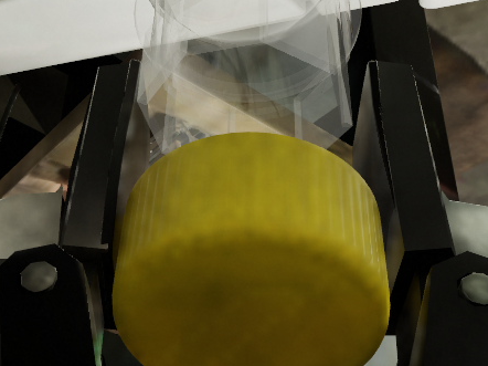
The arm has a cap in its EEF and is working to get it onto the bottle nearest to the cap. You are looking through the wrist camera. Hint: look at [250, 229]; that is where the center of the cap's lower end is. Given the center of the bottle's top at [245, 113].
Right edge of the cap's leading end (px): [379, 231]
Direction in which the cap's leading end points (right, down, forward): [0.07, -0.66, 0.75]
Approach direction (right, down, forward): [0.05, -0.78, 0.62]
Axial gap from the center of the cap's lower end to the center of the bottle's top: 11 mm
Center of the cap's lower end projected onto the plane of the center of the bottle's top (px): [250, 165]

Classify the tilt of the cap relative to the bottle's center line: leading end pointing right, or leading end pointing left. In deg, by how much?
0°

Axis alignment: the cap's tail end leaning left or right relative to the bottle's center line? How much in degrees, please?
0°

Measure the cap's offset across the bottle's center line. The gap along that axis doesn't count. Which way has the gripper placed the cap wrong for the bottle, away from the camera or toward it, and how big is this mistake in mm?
Away from the camera, 11 mm.

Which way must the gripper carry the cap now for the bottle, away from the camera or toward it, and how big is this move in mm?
Toward the camera, 11 mm.

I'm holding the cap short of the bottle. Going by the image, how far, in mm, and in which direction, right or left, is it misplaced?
1 mm, right

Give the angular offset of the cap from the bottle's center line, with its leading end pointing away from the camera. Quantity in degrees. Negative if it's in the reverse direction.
11
